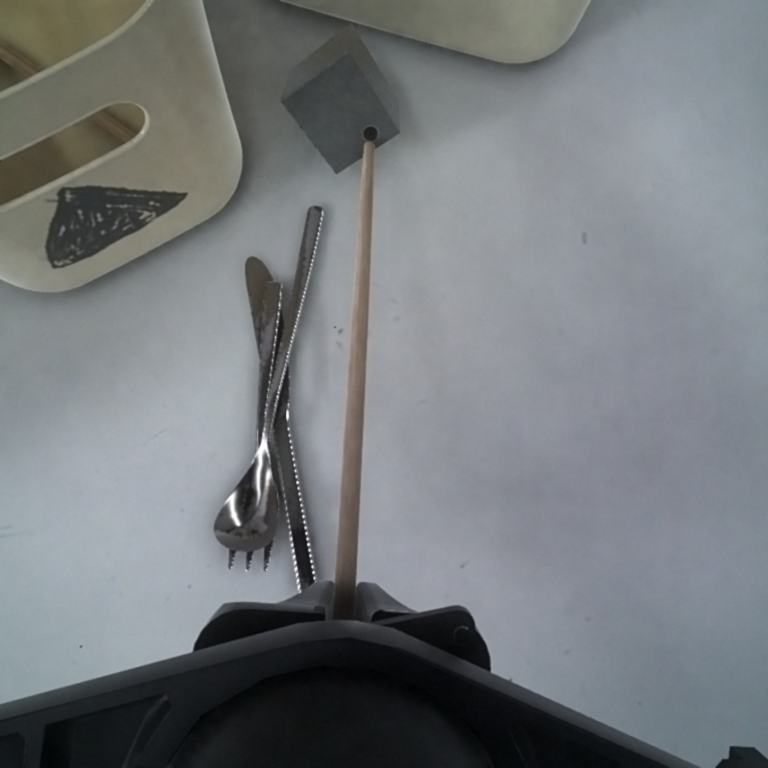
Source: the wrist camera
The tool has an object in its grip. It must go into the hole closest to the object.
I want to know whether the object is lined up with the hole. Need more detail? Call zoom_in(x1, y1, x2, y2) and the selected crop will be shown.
zoom_in(330, 110, 430, 210)
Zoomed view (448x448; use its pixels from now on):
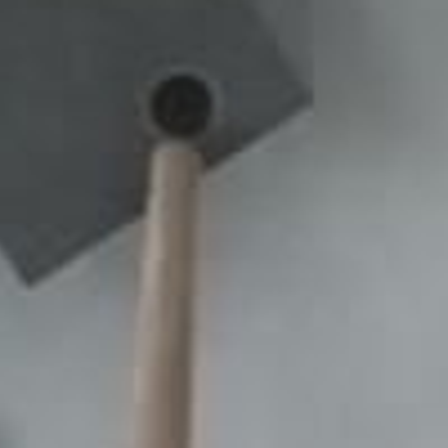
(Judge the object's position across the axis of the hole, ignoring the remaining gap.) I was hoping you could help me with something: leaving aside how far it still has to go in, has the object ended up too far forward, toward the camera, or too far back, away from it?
back
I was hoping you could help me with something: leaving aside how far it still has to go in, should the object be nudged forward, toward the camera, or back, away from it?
forward
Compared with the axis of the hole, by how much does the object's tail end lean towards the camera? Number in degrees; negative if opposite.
-13
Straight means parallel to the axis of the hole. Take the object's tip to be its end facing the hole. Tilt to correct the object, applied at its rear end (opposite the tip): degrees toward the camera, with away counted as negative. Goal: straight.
13°
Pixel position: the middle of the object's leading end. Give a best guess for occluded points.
(177, 156)
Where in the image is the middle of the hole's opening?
(182, 107)
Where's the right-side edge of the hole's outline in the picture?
(215, 108)
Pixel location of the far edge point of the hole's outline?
(180, 140)
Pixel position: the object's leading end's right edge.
(201, 157)
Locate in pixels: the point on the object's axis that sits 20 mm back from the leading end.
(170, 278)
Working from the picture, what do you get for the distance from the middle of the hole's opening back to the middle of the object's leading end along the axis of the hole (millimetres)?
3.7
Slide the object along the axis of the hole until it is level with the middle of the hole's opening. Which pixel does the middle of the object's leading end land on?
(178, 141)
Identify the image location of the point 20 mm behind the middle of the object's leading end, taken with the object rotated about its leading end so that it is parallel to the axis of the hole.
(174, 241)
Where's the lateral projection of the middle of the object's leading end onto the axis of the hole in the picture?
(181, 121)
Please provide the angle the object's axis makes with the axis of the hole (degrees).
13
